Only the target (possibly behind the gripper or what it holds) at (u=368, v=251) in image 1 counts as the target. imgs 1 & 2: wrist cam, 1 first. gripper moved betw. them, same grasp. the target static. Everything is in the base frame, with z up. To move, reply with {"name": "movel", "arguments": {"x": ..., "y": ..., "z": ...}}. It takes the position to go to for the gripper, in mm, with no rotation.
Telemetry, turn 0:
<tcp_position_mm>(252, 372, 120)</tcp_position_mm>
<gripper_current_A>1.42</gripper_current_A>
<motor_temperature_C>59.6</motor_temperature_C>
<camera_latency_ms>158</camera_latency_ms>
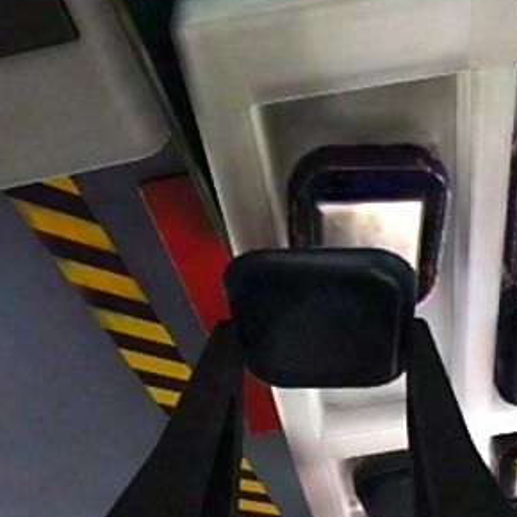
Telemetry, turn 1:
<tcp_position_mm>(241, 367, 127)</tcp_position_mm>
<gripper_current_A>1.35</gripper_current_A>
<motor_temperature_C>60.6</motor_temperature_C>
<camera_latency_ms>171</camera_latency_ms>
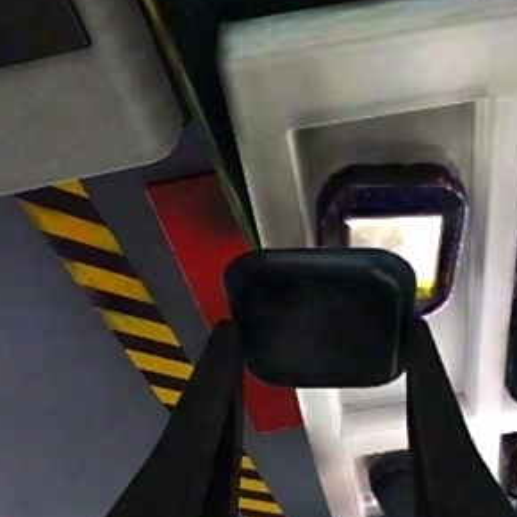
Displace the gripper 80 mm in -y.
{"name": "movel", "arguments": {"x": 241, "y": 287, "z": 127}}

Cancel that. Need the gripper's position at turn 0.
(252, 372, 120)

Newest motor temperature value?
60.6 C
